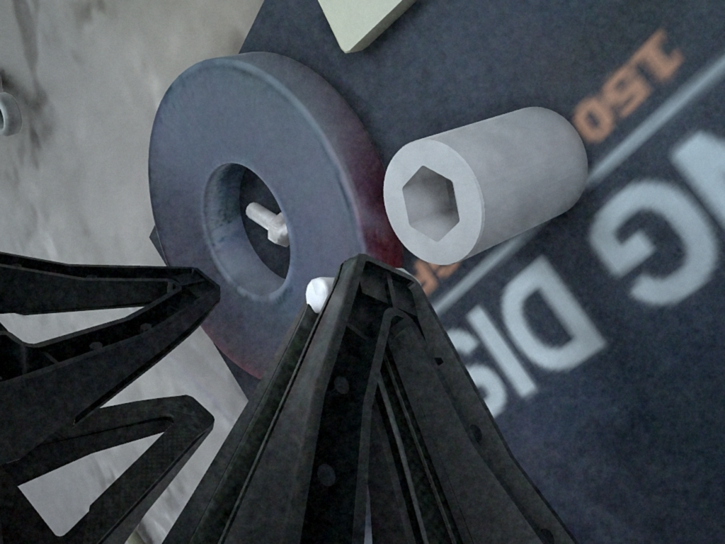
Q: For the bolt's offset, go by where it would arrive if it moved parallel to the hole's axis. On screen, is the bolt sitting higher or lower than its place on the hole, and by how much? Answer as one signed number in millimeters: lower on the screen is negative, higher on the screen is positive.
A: -13.7 mm

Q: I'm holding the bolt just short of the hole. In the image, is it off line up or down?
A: down

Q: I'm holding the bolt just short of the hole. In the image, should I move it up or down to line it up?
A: up

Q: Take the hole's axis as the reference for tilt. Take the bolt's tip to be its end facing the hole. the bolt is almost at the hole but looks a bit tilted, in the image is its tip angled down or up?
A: its tip is angled down.

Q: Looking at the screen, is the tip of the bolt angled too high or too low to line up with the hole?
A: Too low

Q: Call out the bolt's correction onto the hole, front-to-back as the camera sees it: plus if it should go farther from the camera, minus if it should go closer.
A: -4.4 mm

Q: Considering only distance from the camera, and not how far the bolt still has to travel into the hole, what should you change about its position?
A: Move it closer to the camera

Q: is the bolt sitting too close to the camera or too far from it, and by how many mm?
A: too far from the camera, 4.4 mm
